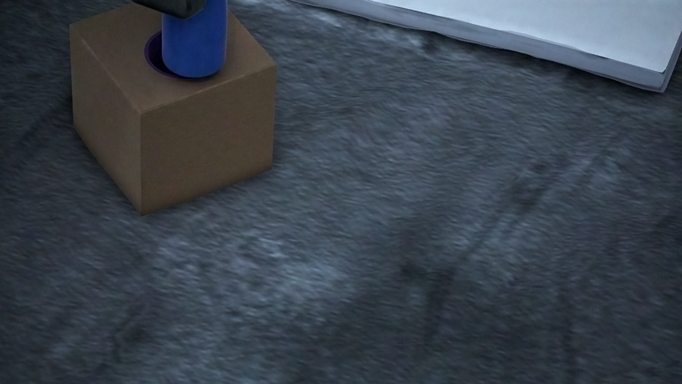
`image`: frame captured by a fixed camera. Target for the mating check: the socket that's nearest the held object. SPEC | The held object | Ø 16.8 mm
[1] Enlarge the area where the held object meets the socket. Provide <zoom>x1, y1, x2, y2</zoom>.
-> <zoom>100, 0, 270, 170</zoom>
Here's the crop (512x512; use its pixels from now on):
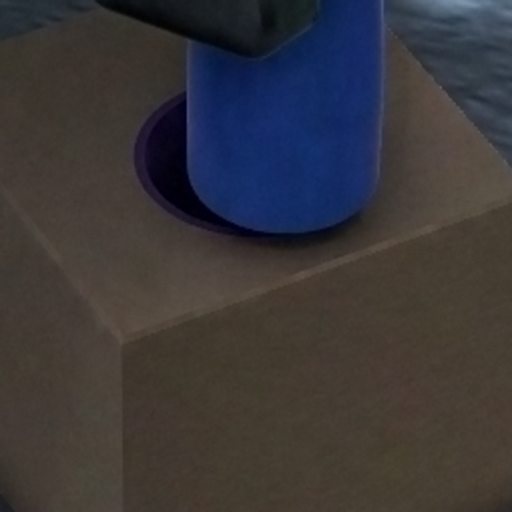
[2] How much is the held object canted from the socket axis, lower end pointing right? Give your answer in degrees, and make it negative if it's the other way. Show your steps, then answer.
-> Lower end at [283, 169]
10 mm back along its center line: [285, 82]
If it were straight, that would be at [284, 81]
The difference has a component of 0.9 px right
At about 11.7 px/mm, that's 0.9 / 11.7 = 0.1 mm
Its rear end leans asin(0.1 / 10) = 1° that way, so its lower end points left
Answer: -1
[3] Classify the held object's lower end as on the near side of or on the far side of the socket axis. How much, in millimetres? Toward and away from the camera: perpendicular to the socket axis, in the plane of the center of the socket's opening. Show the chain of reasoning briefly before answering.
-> Lower end at [283, 169], socket at [255, 156]
Gap along the axis ≈ 2.5 mm
Pushed straight in, it lands at [283, 191]
Its miss has a component of 34.6 px to the near side
Scale that way ≈ 7.56 px/mm
Offset = 34.6 / 7.56 = 4.6 mm
Answer: near side, 4.6 mm
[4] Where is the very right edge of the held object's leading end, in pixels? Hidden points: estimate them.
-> [379, 171]
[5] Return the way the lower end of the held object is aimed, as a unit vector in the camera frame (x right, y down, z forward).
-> [-0.07, 0.70, 0.71]
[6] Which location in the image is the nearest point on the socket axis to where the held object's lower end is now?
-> [255, 134]
